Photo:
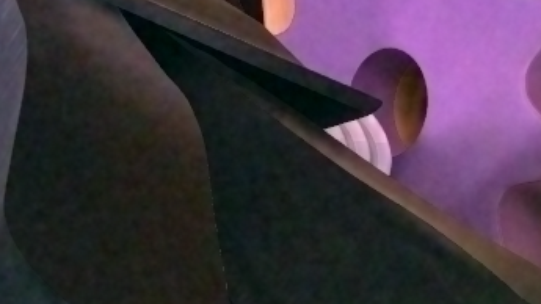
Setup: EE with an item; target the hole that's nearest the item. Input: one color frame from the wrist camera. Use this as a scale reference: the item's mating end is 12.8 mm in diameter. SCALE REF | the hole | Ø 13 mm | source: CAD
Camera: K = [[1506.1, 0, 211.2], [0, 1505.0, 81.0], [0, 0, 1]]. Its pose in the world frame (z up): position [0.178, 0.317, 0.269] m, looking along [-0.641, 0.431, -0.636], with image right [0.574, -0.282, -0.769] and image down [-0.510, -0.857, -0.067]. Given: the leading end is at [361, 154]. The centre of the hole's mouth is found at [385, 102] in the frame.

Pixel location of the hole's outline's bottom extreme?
[382, 157]
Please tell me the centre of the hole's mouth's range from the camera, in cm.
18.4 cm
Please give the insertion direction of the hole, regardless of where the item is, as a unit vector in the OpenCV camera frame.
[0.77, 0.07, 0.64]
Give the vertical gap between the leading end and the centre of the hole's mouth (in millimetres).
5.2
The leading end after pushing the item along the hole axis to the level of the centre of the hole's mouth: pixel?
[392, 156]
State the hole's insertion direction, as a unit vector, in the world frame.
[0.00, 0.00, -1.00]
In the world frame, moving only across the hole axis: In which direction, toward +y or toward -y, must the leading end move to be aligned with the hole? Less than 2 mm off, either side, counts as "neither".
+y
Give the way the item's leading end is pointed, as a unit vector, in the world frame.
[-0.11, 0.05, -0.99]
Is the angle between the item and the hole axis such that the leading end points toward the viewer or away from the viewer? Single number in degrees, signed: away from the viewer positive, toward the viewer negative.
7
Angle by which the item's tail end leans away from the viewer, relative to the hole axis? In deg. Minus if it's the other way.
-7
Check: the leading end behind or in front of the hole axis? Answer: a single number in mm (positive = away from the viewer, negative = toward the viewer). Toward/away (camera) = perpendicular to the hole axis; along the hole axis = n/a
-1.6
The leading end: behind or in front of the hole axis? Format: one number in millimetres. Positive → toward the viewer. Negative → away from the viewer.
1.6
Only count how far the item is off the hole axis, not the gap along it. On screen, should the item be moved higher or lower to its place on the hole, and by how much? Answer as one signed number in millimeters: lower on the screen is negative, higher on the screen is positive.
+6.5 mm
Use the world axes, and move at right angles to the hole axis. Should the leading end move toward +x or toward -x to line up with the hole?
+x
